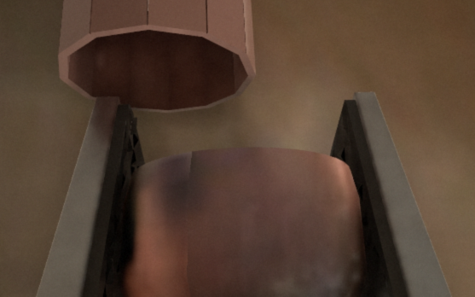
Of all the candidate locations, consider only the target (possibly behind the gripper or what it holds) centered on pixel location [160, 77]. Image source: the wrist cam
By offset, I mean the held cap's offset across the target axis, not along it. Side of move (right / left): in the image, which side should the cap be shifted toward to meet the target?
Left

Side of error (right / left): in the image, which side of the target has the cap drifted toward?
Right

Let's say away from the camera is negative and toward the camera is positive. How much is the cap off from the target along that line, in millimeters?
-3.5 mm
